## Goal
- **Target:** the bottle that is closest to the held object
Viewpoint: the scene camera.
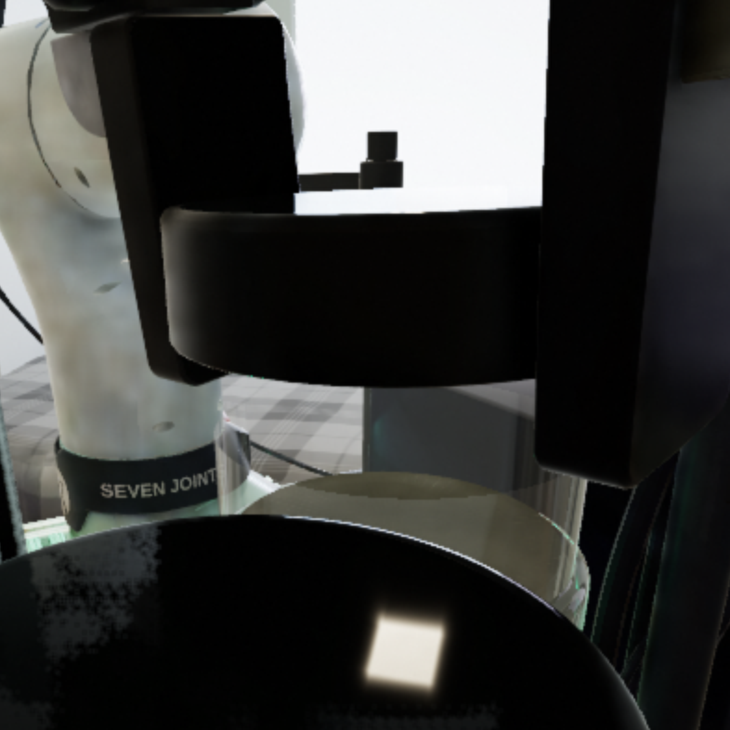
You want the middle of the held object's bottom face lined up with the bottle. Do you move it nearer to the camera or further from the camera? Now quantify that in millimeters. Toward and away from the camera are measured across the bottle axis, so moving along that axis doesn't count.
2.7 mm further
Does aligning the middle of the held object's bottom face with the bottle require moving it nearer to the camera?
No
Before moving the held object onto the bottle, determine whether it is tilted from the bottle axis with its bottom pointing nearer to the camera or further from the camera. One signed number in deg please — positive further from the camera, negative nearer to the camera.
0
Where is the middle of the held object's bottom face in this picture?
(394, 328)
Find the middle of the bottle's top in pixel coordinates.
(391, 529)
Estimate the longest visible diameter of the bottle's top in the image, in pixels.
332
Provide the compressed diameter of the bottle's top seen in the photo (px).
146
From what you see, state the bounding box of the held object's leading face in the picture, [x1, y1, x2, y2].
[171, 291, 638, 389]
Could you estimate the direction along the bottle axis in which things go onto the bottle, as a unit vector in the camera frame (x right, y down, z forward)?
[0.03, 0.92, 0.39]
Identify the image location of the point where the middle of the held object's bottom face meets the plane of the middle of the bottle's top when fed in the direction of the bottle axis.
(388, 540)
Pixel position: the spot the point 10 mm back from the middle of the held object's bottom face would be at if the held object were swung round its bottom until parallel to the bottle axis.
(397, 223)
